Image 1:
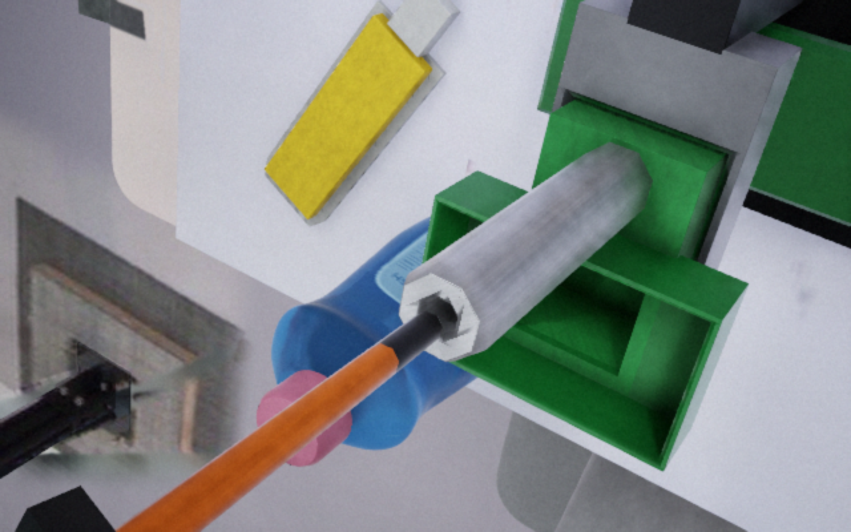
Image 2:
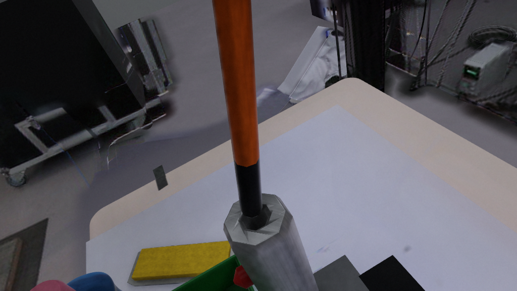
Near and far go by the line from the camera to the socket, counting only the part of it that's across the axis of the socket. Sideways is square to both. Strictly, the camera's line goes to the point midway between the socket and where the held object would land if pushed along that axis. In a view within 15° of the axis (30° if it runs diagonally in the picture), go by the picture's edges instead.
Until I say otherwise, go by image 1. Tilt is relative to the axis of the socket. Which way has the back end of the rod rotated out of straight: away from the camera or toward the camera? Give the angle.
Toward the camera, 13°
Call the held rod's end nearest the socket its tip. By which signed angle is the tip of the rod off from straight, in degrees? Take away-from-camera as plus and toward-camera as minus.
+13°
